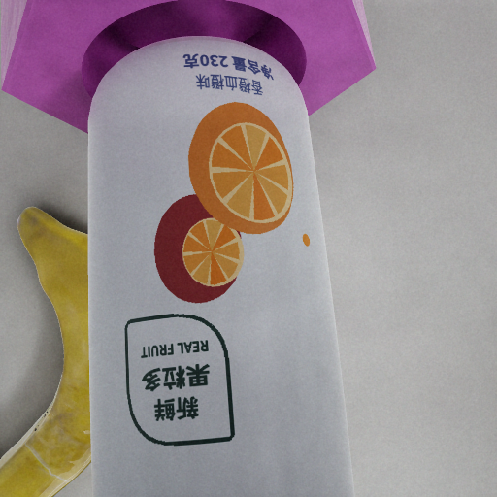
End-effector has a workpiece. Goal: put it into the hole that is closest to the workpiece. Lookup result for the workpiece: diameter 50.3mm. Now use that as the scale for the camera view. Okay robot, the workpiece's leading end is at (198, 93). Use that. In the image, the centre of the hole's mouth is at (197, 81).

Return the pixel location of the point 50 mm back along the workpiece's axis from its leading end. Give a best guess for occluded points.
(212, 298)

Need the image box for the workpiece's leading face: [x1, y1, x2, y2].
[105, 29, 286, 137]

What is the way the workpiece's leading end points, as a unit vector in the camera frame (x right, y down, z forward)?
[-0.09, -0.96, 0.26]

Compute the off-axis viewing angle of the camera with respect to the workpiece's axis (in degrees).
56.2°

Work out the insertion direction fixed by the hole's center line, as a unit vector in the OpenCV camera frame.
[-0.12, -0.97, 0.22]

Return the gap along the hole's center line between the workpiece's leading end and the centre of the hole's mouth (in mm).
1.6 mm

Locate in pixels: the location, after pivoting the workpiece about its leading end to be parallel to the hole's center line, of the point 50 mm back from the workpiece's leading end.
(220, 298)

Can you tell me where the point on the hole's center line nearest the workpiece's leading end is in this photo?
(198, 86)

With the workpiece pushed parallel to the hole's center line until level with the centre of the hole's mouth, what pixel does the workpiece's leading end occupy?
(197, 87)

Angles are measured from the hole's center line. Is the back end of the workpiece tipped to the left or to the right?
left

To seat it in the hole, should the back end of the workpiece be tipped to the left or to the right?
right

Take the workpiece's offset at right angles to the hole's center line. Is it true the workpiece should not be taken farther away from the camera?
Yes

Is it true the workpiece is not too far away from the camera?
No

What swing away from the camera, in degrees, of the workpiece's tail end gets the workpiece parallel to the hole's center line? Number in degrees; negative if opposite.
2.3

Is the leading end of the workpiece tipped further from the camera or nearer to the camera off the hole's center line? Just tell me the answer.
further

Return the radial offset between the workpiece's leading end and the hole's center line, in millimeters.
2.8 mm
